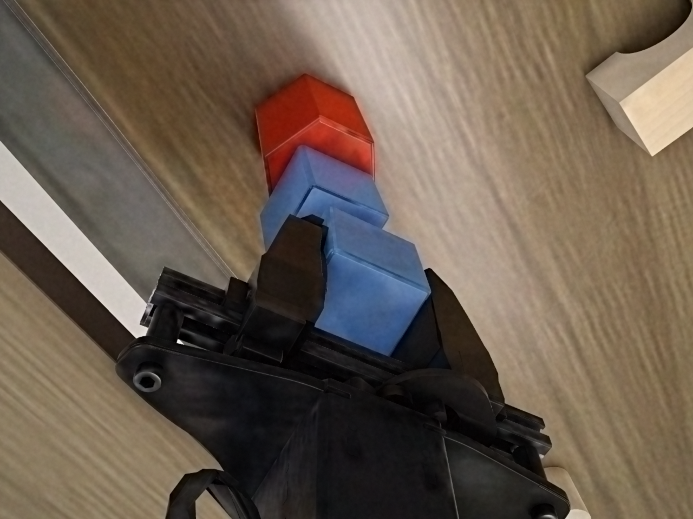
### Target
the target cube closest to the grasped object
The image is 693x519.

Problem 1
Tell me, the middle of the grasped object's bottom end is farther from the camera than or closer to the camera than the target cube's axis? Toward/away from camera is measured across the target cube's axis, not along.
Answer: farther

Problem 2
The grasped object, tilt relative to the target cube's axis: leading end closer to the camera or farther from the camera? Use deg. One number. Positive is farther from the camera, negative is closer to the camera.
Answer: 9

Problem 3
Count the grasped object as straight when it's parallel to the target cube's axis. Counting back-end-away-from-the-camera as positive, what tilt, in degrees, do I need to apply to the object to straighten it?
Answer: 9 degrees

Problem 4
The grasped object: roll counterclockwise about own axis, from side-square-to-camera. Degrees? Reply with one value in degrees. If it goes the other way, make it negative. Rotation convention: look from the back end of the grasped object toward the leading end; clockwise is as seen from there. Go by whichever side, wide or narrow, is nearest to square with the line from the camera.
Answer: -35

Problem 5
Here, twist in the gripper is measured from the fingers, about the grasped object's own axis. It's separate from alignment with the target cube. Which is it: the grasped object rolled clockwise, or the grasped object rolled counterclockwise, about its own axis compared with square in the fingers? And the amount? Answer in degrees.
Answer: 0°

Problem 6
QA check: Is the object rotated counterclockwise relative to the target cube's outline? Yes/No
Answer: Yes

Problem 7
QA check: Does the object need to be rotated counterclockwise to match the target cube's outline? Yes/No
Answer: No

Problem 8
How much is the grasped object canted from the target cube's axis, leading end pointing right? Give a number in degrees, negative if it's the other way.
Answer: 4
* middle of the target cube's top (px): (328, 239)
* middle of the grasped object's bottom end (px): (349, 266)
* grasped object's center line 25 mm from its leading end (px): (355, 307)
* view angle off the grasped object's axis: 26°
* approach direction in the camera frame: [-0.16, -0.55, 0.82]
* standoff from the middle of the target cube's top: 13 mm
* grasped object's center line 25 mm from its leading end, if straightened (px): (364, 317)
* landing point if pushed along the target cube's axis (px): (342, 243)
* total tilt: 10°
